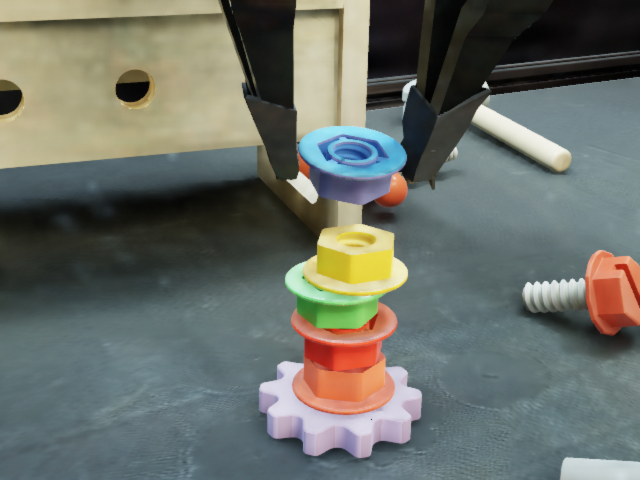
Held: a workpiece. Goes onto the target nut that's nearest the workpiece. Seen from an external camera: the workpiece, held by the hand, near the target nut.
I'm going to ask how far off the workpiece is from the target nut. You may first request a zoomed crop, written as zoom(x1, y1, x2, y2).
zoom(240, 90, 440, 290)
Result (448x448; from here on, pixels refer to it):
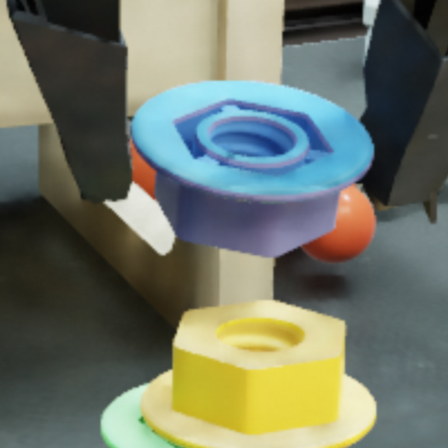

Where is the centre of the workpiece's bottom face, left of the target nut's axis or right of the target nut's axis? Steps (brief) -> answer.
Leading end at (243, 210), target nut at (260, 332)
Gap along the axis ≈ 15.3 mm
Pushed straight on, it lands at (240, 308)
Its miss has a component of 20.2 px left
Scale that way ≈ 6.86 px/mm
Offset = 20.2 / 6.86 = 2.9 mm
Answer: Left

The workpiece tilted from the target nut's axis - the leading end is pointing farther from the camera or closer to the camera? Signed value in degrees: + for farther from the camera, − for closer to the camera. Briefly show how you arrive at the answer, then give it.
If it were straight, the workpiece would be seen about 71° from end-on
It's seen about 61° from end-on
Its tail end leans 71 - 61 = 10° closer to the camera, so its leading end points farther from the camera
Answer: +10

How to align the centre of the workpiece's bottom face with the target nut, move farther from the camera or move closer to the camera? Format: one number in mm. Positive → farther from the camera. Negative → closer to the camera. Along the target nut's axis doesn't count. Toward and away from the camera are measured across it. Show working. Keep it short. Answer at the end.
Leading end at (243, 210), target nut at (260, 332)
Gap along the axis ≈ 15.3 mm
Pushed straight on, it lands at (240, 308)
Its miss has a component of 23.2 px farther from the camera
Scale that way ≈ 2.53 px/mm
Offset = 23.2 / 2.53 = 9.2 mm
Answer: -9.2

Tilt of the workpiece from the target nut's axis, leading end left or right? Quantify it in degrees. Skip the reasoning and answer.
Left, 4°

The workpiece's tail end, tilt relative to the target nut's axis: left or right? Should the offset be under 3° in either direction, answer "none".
Right

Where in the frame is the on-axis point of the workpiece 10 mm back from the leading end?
(250, 149)

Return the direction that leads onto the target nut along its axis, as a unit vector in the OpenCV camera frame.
[-0.02, 0.93, 0.38]

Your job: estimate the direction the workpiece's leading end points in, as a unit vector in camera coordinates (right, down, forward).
[-0.09, 0.84, 0.54]

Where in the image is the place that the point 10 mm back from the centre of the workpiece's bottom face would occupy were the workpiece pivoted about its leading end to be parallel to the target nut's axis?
(245, 144)
